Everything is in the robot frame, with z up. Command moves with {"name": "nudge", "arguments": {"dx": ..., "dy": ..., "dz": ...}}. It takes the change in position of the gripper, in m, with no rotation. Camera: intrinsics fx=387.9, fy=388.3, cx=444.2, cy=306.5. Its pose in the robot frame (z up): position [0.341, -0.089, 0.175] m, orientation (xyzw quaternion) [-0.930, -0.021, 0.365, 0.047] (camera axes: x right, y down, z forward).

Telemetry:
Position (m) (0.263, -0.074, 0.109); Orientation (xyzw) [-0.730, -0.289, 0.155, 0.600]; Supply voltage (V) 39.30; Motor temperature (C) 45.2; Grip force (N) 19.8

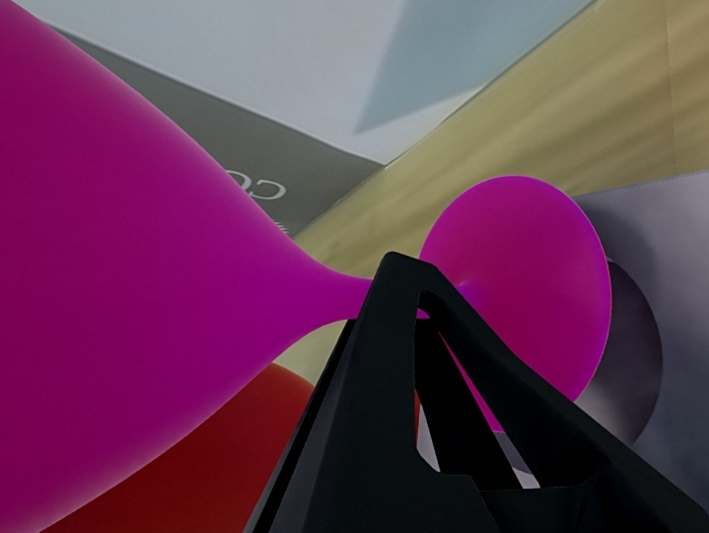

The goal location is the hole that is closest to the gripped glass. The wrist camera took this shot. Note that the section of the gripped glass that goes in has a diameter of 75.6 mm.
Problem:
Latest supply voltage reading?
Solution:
39.30 V

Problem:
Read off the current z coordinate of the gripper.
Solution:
0.109

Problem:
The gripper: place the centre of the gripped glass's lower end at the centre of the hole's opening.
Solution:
{"name": "nudge", "arguments": {"dx": 0.002, "dy": -0.015, "dz": -0.023}}

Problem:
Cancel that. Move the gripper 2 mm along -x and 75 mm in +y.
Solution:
{"name": "nudge", "arguments": {"dx": -0.002, "dy": 0.075, "dz": 0.000}}
